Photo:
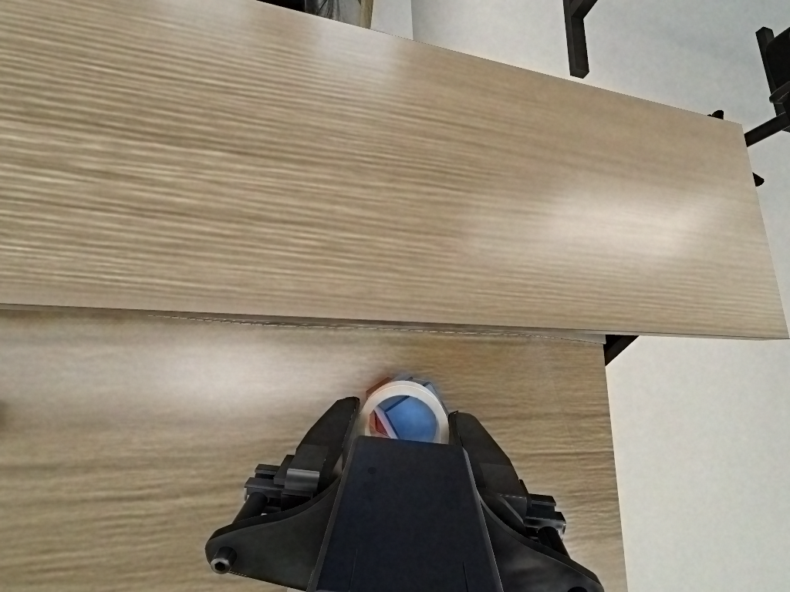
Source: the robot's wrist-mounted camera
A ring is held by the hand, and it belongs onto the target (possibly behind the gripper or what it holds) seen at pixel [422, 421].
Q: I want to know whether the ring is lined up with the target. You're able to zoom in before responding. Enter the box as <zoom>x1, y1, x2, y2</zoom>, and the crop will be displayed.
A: <zoom>290, 290, 510, 510</zoom>
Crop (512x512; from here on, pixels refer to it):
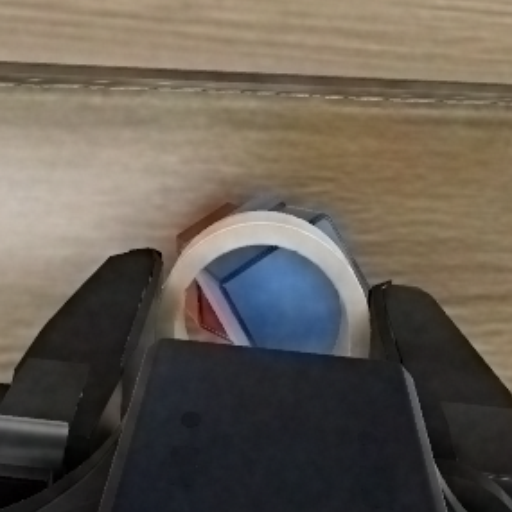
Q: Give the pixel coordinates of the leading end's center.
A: (262, 311)
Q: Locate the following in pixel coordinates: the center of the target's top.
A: (307, 305)
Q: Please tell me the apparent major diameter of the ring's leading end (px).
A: 205 px
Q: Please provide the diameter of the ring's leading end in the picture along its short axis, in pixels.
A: 197 px
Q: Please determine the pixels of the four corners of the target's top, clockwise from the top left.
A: (215, 283), (327, 208), (395, 327), (285, 409)
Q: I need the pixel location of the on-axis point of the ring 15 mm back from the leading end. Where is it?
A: (262, 334)
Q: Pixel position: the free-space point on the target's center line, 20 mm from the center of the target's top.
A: (338, 324)
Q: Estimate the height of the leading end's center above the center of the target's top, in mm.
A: 6 mm
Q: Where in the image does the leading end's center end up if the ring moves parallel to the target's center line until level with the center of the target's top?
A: (255, 305)
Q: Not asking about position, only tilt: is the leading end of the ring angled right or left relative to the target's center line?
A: Right
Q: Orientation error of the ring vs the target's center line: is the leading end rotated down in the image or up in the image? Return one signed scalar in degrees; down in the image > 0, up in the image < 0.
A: -5
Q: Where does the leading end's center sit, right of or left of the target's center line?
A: Left
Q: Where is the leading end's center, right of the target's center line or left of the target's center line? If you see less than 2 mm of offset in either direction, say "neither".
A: Left
